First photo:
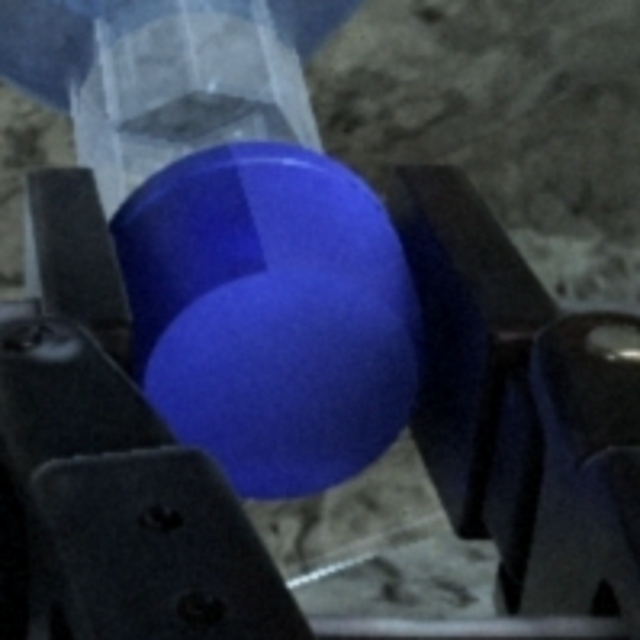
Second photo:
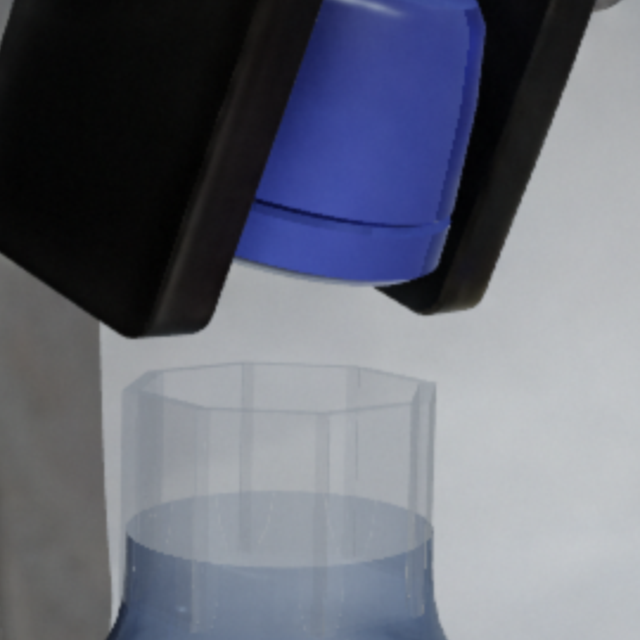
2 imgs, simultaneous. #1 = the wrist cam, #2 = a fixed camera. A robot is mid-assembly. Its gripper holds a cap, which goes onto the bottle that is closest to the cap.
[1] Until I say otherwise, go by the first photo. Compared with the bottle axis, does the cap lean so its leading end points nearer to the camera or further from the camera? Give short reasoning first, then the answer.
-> Leading end at (241, 277)
20 mm back along its center line: (276, 380)
If it were straight, that would be at (272, 431)
The difference has a component of 40.4 px nearer to the camera
At about 6.5 px/mm, that's 40.4 / 6.5 = 6.2 mm
Its tail end leans asin(6.2 / 20) = 18° that way, so its leading end points further from the camera
Final answer: further
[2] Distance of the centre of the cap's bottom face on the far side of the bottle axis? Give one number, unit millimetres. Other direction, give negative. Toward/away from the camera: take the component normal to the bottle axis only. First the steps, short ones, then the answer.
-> The first photo: leading end at (241, 277), bottle at (200, 170)
The second photo: leading end at (246, 213), bottle at (284, 386)
Let g be the gap along the axis, d the offset away from the first photo's camera, and s the offset to the right in the first photo
s ≈ 2.1 mm
In the first photo it looks 11.7 mm out along the axis: 0.7 g + 0.72 d - 0.01 s = 11.7
In the second photo it looks 13.7 mm out along the axis: 0.99 g + 0.07 d - 0.15 s = 13.7
Solving: g = 14.0 mm, d = 2.7 mm
Final answer: 2.7
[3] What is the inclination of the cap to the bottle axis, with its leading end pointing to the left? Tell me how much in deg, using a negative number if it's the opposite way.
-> 3
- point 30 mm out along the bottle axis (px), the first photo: (240, 384)
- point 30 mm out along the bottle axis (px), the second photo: (292, 14)
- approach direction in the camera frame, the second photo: [-0.03, 1.00, 0.09]
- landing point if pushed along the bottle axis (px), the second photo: (243, 386)
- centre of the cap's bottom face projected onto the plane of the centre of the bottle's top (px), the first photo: (223, 183)
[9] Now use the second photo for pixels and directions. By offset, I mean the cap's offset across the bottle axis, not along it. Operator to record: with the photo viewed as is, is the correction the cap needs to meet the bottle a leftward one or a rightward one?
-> Rightward
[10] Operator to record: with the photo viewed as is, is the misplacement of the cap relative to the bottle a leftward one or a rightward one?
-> Leftward
